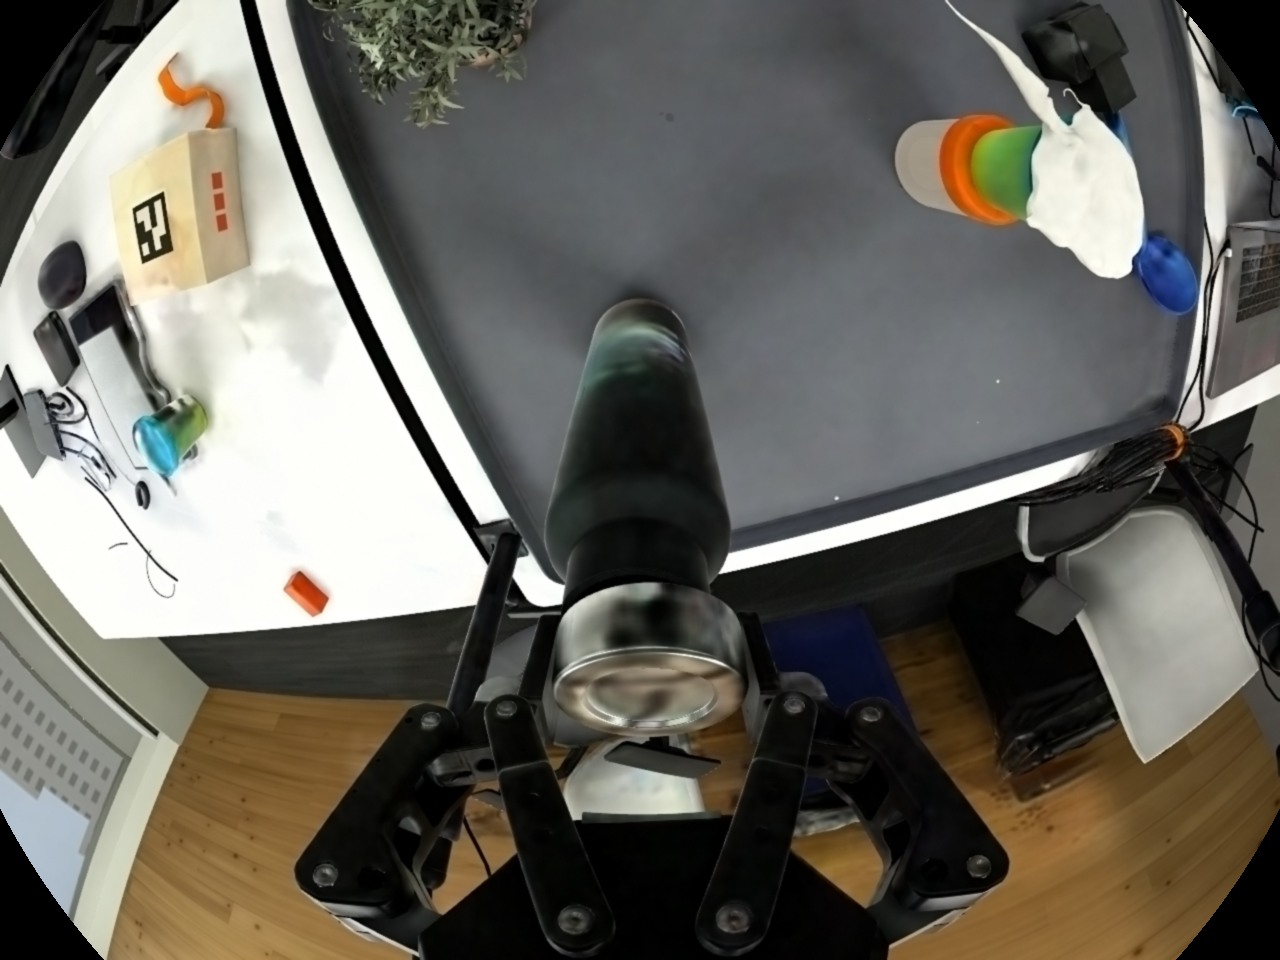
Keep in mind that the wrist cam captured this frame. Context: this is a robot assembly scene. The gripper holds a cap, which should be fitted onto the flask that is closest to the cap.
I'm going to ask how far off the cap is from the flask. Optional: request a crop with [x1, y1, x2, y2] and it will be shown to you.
[460, 390, 800, 730]
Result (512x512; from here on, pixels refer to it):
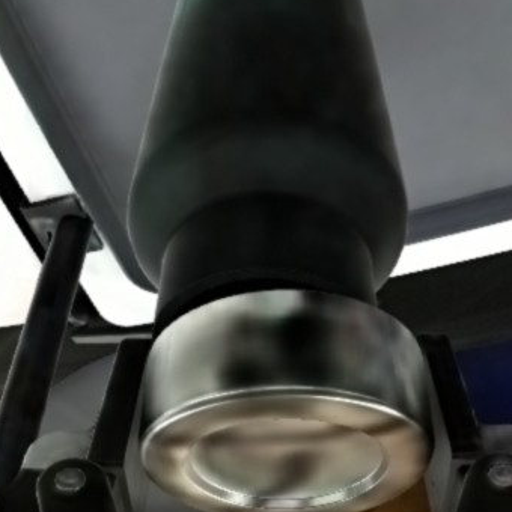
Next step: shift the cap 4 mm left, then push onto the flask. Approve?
No. Swing the cap's rear end 2.8° to the near side, pivoting on its leading end. Then make that move, and slide it straight on.
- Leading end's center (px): [285, 375]
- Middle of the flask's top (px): [266, 348]
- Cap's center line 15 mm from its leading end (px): [286, 438]
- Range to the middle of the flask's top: 16.0 cm
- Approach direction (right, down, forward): [0.00, -0.58, 0.82]
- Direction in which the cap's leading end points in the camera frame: [0.00, -0.62, 0.79]
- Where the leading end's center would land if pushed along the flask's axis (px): [284, 349]
